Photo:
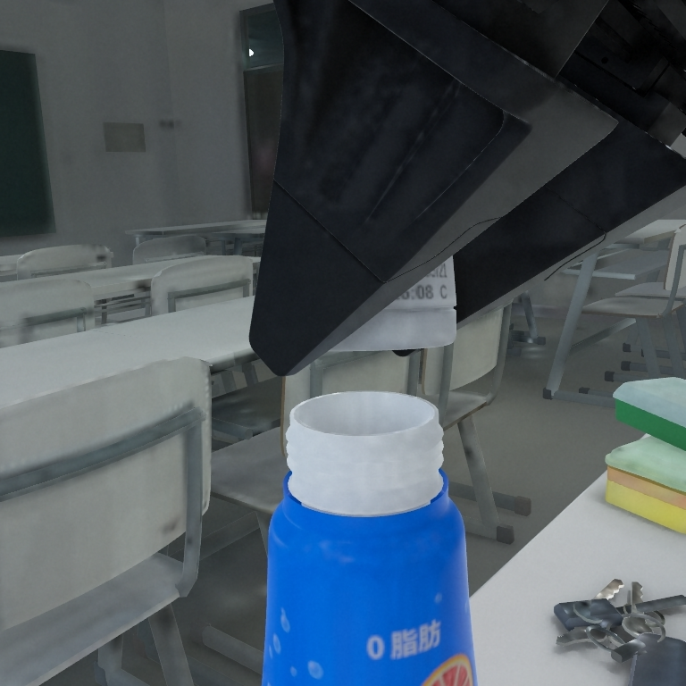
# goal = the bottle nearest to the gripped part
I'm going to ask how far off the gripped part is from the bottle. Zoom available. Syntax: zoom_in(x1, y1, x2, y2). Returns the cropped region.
zoom_in(230, 230, 540, 540)
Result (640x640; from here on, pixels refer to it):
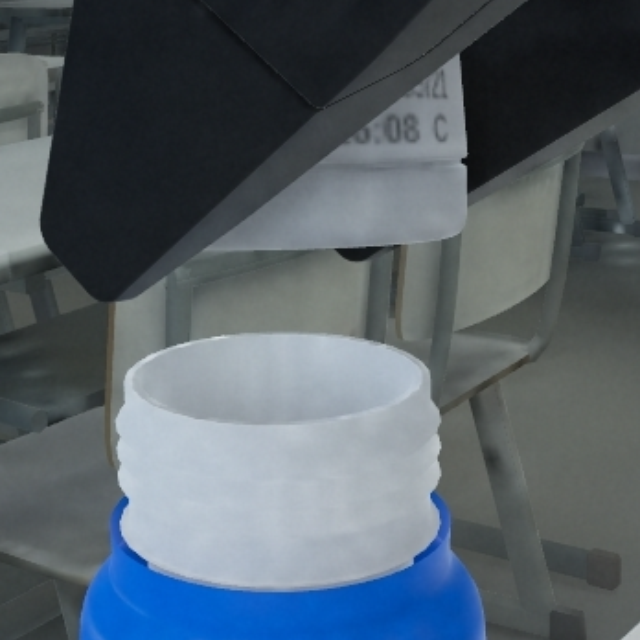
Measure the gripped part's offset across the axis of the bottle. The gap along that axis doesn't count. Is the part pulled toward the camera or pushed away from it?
pulled
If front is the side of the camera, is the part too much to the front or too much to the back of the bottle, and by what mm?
Too much to the front, 2 mm.
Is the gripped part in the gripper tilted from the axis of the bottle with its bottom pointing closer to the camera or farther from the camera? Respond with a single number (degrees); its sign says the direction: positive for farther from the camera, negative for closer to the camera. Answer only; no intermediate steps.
-9
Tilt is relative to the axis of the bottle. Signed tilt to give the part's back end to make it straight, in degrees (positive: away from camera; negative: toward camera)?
-9°
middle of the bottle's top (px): (276,375)
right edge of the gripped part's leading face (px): (464,233)
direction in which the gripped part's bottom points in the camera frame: [0.02, 1.00, 0.06]
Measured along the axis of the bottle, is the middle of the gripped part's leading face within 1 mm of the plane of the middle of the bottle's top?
no
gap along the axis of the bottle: 16 mm
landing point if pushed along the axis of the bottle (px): (268,382)
